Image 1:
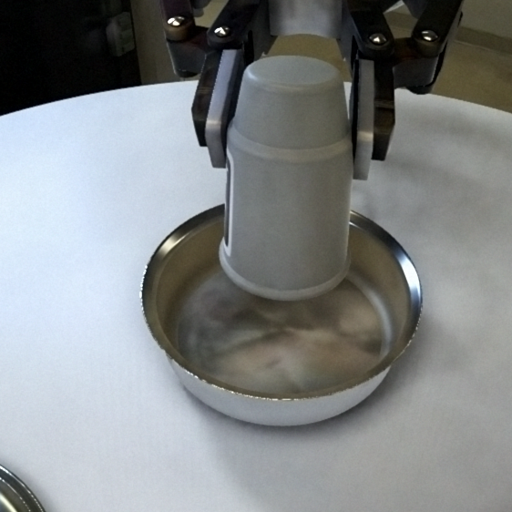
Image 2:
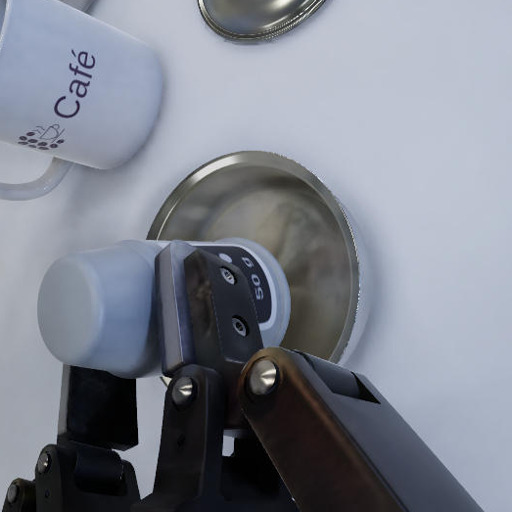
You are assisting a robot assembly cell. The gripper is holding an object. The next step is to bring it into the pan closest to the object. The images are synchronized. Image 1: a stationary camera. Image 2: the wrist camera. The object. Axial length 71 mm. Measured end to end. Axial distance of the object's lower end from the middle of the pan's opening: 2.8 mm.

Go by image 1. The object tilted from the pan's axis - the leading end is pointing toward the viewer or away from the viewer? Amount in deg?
2° toward
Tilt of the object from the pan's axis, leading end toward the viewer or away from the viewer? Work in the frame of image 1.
Toward
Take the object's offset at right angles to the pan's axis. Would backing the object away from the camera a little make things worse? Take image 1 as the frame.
Yes
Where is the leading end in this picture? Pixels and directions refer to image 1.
x=284, y=257
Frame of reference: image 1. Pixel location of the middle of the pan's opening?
x=282, y=279
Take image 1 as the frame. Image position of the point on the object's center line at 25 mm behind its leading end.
x=288, y=199
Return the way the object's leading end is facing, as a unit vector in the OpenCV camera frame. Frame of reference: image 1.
[0.03, 0.74, 0.67]
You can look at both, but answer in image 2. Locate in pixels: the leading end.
x=234, y=304
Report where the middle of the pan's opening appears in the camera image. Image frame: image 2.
x=229, y=286
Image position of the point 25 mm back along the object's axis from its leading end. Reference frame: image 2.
x=186, y=307
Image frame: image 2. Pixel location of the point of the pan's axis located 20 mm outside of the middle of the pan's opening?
x=192, y=284
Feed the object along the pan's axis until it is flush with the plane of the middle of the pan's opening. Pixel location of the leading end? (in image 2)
x=239, y=304
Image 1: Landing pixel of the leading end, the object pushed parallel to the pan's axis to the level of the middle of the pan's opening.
x=284, y=263
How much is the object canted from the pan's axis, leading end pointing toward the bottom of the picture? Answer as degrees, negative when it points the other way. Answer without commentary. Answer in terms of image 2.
-2
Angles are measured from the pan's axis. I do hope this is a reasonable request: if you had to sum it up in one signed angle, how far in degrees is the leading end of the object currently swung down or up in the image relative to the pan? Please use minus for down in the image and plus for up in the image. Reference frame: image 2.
+2°
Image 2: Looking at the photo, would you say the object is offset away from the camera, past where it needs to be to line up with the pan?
No
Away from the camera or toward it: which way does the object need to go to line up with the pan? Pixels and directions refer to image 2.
away
